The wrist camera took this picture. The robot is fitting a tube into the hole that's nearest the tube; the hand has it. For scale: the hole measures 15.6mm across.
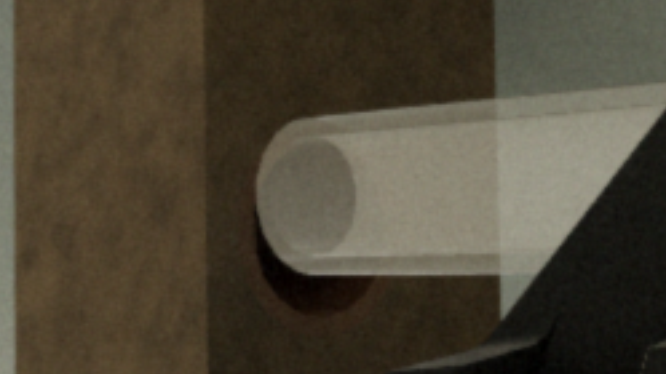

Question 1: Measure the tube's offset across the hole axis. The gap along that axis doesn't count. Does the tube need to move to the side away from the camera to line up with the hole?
Yes
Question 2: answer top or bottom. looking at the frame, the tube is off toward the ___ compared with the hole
top
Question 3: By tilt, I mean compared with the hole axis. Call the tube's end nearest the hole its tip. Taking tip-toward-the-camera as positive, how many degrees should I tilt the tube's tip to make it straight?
-3 degrees
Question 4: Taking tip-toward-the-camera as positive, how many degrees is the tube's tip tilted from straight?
3 degrees
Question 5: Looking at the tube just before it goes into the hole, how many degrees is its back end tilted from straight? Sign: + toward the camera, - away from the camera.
-3°
